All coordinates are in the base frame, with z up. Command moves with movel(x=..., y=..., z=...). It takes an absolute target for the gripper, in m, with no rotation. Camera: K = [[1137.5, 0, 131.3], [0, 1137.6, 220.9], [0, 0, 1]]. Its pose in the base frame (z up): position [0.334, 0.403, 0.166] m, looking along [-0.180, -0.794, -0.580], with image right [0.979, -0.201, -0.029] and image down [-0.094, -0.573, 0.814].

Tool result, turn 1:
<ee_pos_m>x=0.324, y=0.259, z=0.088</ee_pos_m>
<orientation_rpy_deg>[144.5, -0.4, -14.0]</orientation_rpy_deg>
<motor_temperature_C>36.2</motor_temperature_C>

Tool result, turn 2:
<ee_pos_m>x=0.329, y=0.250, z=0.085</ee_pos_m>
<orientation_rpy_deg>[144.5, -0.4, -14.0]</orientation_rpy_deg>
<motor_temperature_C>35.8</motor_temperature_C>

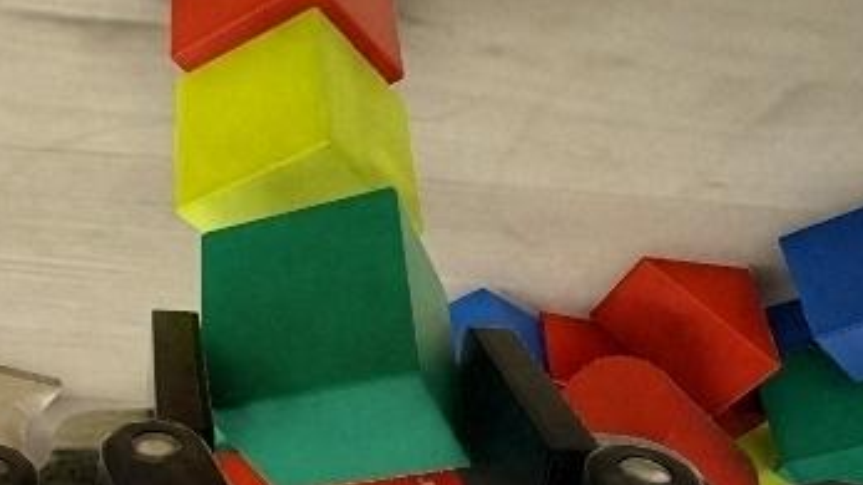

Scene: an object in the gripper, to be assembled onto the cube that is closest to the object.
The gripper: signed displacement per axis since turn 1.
x=0.005, y=-0.009, z=-0.003

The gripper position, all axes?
x=0.329, y=0.250, z=0.085

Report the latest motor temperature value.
35.8 C

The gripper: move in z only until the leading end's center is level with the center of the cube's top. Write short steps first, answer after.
Now at x=0.329, y=0.250, z=0.085
Move by x=0.000, y=0.000, z=-0.011
x: 0.329 + 0.000 = 0.329
y: 0.250 + 0.000 = 0.250
z: 0.085 - 0.011 = 0.074
Final answer: movel(x=0.329, y=0.250, z=0.074)
